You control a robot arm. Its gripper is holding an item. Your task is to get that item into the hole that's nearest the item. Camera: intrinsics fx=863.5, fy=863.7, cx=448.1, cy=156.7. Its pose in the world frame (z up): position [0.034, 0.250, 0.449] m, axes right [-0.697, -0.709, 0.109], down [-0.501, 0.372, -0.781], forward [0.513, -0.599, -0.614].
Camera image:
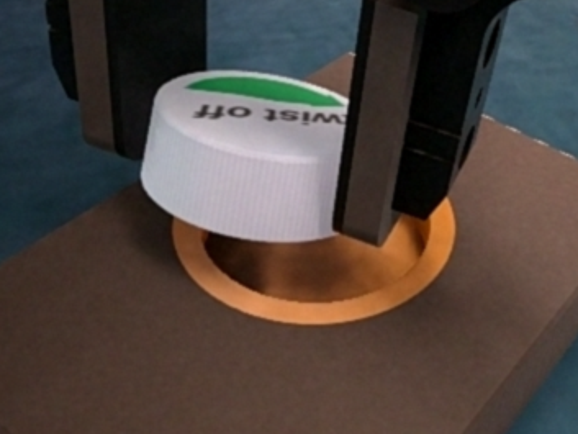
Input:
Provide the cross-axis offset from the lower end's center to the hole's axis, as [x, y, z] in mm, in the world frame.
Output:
[-4.8, -7.5, 0.0]
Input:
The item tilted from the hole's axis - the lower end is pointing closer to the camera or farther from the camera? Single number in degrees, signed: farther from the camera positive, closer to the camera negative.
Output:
-14
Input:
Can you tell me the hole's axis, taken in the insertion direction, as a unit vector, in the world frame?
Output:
[0.00, 0.00, -1.00]
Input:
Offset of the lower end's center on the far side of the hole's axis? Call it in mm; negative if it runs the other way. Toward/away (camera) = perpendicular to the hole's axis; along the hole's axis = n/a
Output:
-0.5
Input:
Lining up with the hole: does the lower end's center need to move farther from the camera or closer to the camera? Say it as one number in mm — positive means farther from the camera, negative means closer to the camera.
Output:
0.5
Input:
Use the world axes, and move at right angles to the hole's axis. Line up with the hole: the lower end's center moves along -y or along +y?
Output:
-y
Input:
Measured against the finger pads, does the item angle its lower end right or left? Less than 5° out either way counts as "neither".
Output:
neither
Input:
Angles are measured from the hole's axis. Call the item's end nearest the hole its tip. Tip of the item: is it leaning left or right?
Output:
Left.
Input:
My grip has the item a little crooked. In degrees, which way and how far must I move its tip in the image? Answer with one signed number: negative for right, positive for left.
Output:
-10°
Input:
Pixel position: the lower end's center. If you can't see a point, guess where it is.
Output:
[257, 185]
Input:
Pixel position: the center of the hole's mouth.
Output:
[317, 217]
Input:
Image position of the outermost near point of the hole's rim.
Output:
[321, 302]
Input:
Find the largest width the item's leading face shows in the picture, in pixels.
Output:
228
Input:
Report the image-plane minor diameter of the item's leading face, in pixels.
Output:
99
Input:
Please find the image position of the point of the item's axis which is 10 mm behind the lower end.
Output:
[268, 124]
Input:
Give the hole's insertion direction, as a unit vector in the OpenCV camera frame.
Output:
[-0.11, 0.78, 0.61]
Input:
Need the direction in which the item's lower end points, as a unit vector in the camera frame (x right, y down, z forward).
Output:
[-0.24, 0.90, 0.37]
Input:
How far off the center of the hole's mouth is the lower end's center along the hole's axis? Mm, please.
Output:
7.0 mm
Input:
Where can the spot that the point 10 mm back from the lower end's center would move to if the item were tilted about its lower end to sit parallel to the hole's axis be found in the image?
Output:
[256, 132]
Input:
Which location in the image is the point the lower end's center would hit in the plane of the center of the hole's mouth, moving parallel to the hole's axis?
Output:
[259, 220]
